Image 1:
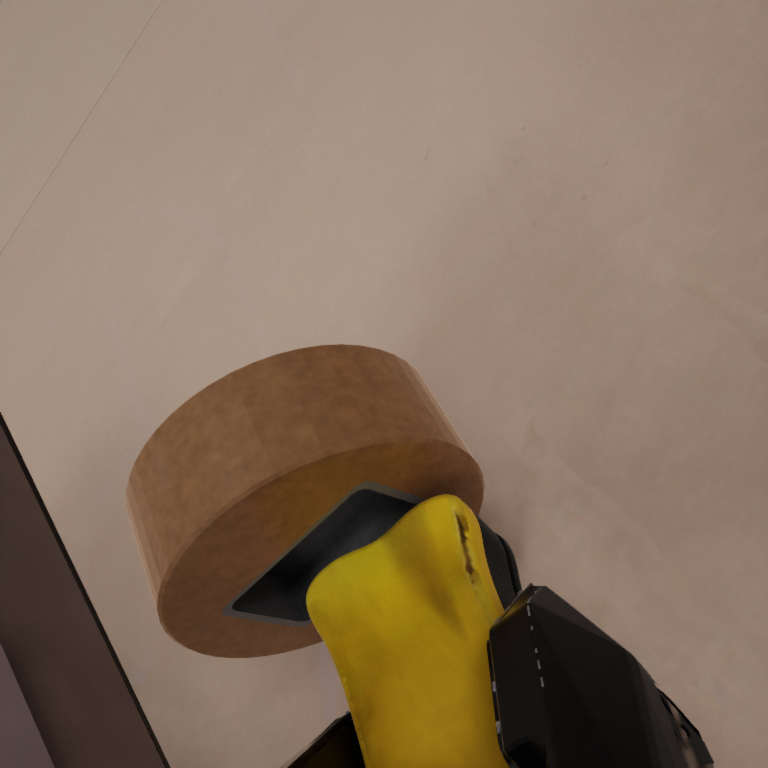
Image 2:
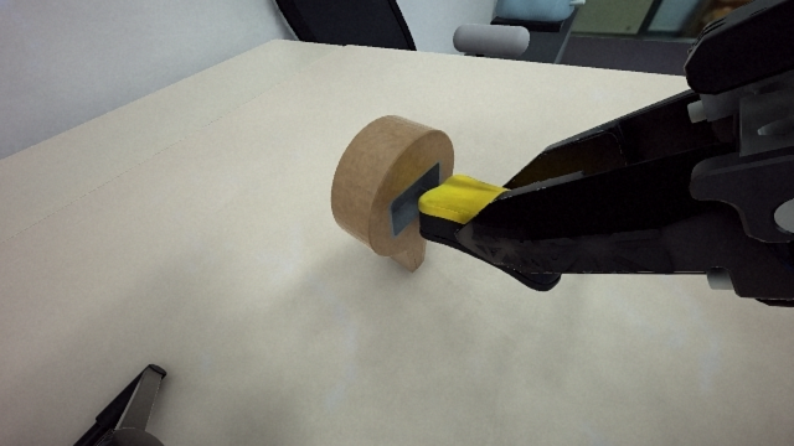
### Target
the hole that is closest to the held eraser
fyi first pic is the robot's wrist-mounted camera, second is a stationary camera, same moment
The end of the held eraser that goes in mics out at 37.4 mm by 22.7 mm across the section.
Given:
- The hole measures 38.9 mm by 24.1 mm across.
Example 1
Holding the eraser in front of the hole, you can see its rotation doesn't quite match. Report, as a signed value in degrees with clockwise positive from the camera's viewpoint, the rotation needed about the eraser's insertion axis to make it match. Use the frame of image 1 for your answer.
-11 degrees
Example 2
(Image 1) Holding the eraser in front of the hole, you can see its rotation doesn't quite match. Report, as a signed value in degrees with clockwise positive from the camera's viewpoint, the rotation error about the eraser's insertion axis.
+11 degrees
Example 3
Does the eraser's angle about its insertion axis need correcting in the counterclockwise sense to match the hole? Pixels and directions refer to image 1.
Yes.
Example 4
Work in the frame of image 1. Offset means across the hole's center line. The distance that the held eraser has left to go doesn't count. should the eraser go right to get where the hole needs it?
no
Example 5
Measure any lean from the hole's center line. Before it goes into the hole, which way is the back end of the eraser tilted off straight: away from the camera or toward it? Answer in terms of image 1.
The back end is tilted 10° toward the camera.
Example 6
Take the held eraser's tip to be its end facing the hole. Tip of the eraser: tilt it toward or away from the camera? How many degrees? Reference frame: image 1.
Toward, 10°
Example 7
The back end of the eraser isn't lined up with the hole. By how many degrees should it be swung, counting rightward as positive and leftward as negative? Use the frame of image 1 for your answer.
+5°
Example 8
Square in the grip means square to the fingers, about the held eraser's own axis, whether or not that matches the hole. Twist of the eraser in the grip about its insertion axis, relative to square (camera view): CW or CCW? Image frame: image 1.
CW
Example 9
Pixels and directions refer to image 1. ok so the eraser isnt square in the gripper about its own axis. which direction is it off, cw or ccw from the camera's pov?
cw
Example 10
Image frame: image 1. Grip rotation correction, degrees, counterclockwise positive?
+3°
